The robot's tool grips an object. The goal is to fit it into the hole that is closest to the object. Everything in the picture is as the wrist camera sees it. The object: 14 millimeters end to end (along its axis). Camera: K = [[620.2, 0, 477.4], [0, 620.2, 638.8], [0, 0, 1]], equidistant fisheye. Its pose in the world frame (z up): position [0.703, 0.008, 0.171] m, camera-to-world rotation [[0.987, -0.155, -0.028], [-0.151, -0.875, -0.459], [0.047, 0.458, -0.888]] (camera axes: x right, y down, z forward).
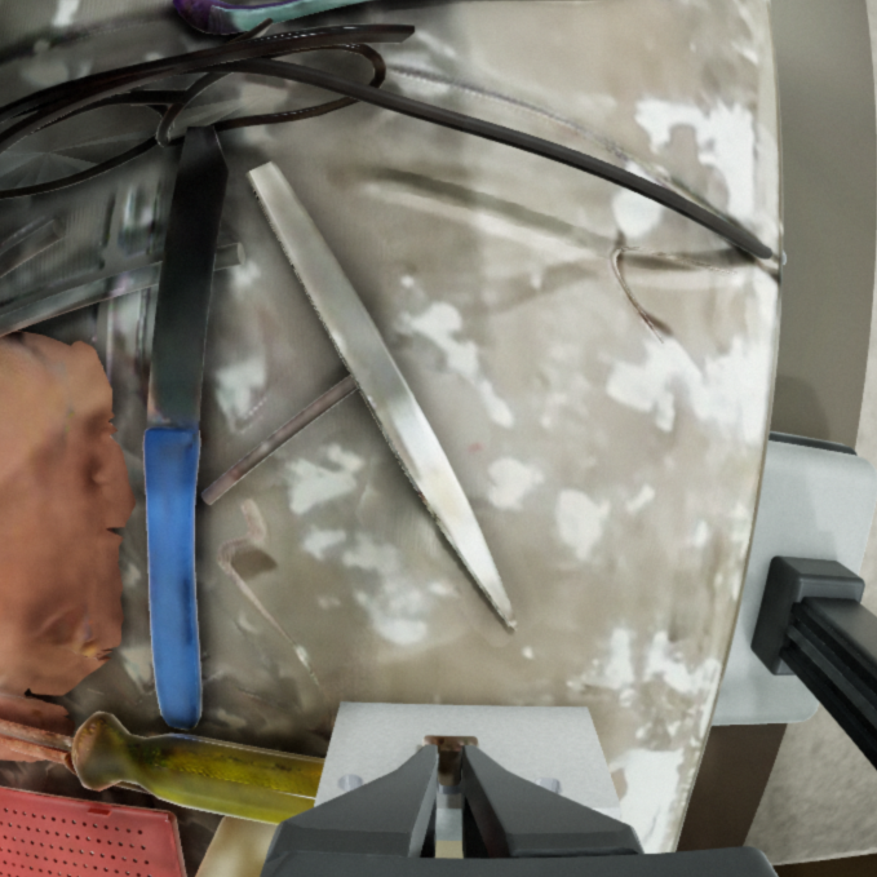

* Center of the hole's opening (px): [449, 785]
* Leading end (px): [449, 779]
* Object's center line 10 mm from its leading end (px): [450, 753]
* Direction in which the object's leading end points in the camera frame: [-0.06, 0.81, 0.58]
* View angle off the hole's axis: 49°
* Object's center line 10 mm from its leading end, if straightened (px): [450, 749]
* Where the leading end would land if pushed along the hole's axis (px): [448, 797]
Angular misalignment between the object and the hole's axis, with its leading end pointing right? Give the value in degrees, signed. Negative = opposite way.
0
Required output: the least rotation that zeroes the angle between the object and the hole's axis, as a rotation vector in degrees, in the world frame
[-8, 2, 0]
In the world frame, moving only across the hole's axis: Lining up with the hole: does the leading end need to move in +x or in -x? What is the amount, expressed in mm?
0 mm
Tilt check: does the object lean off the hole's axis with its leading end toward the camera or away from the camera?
Away
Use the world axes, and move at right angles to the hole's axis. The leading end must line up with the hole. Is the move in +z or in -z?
-z
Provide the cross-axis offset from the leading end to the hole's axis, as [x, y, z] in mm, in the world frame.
[0.3, -0.1, -4.9]
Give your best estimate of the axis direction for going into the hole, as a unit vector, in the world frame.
[-0.20, -0.98, 0.00]
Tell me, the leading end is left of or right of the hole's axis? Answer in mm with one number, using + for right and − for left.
0
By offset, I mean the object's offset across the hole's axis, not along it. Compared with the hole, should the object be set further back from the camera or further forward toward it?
Further back
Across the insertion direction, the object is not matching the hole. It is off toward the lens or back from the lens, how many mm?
Toward the lens, 5 mm.
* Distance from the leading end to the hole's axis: 5 mm
